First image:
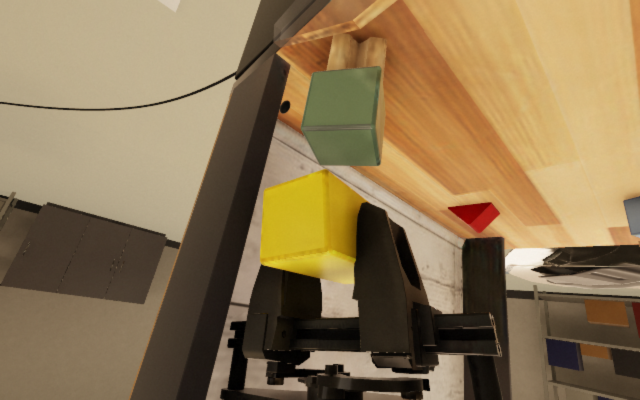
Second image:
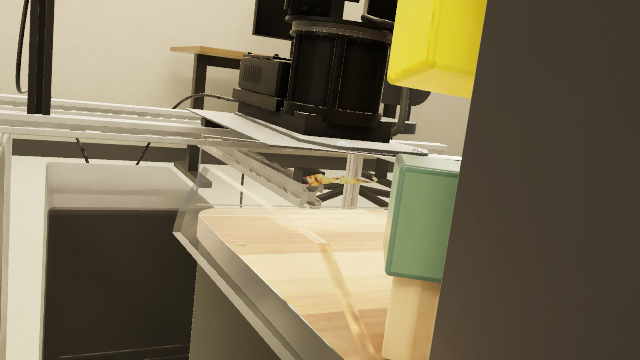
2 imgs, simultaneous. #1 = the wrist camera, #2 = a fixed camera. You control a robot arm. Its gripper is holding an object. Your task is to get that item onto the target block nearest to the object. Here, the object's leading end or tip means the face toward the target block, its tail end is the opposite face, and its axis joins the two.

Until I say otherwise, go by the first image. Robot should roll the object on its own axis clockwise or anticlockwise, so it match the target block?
clockwise
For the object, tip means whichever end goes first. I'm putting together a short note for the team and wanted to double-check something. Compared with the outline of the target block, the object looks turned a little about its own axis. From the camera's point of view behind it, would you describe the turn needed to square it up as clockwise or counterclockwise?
Clockwise
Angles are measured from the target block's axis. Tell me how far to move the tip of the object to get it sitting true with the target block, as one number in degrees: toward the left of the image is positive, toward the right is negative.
-10°
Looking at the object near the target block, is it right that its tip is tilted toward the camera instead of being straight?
No
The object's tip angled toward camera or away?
away
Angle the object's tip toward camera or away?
toward
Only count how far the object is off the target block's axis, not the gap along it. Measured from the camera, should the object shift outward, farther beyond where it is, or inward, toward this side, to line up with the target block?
Inward
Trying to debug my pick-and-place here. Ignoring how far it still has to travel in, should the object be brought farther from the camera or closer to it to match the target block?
Closer
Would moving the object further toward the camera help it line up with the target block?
Yes
